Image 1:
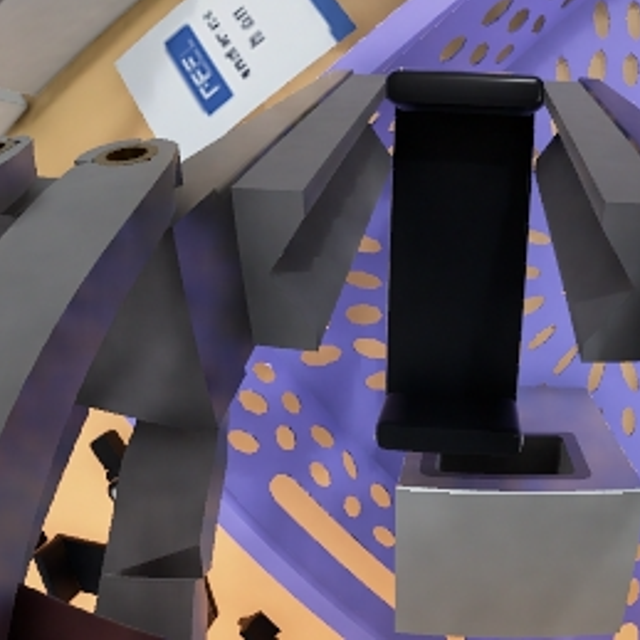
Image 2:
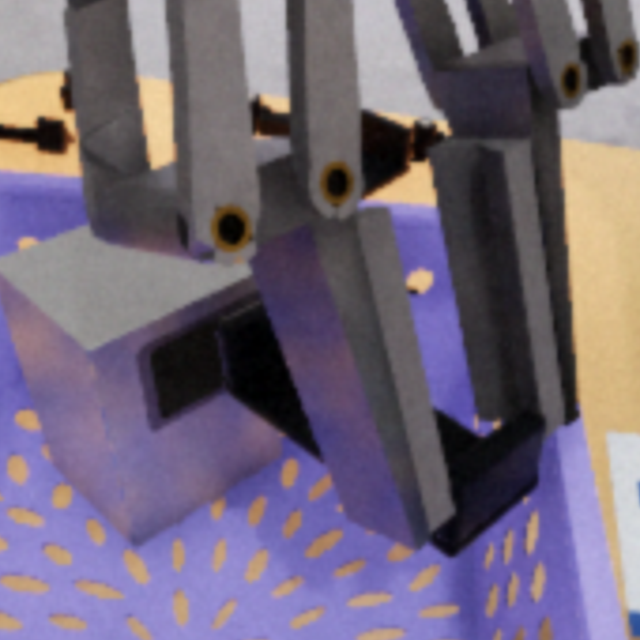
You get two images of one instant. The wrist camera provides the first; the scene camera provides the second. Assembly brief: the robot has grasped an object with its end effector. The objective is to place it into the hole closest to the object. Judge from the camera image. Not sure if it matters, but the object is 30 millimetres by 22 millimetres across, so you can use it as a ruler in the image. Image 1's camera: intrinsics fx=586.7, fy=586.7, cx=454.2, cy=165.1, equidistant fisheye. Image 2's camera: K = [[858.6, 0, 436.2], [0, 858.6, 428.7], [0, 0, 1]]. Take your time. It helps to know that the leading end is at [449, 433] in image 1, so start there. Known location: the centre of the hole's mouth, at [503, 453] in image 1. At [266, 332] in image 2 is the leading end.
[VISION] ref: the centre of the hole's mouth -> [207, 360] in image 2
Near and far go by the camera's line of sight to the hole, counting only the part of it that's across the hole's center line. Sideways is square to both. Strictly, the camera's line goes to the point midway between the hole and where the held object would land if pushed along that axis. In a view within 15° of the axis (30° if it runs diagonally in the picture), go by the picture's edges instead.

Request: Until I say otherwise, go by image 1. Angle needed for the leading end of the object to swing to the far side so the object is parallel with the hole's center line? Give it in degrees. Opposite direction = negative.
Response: -5
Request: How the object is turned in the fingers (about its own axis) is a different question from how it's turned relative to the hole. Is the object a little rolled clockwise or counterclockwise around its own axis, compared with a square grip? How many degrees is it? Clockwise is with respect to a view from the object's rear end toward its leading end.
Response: counterclockwise, 1°
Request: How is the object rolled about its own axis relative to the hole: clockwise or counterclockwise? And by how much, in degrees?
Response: counterclockwise, 1°
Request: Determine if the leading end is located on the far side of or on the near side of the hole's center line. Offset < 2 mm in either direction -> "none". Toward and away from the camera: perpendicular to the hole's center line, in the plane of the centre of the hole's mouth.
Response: near side
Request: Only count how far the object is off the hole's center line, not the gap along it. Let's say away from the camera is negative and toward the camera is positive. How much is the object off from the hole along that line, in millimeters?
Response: +7.4 mm
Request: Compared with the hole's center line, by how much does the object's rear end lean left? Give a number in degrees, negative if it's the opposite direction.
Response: -1
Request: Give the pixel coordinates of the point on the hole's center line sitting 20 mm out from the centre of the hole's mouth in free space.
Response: [509, 374]
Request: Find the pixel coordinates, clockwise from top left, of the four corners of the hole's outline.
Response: [440, 432], [561, 435], [576, 474], [434, 471]
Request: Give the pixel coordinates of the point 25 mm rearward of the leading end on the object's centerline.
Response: [454, 326]
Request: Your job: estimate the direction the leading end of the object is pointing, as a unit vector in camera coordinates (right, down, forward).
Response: [-0.05, 1.00, 0.03]
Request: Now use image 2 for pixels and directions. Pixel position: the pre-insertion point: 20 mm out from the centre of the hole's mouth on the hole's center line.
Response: [259, 402]
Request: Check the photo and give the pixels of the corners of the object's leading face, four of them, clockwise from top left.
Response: [211, 321], [309, 272], [315, 342], [223, 393]
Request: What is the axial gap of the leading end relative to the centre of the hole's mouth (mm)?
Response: 7.7 mm
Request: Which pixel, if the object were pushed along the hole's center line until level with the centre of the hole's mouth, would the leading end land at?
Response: [247, 317]
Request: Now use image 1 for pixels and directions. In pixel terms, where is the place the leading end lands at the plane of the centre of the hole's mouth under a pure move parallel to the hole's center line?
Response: [447, 464]
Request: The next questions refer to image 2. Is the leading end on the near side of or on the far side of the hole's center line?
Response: far side
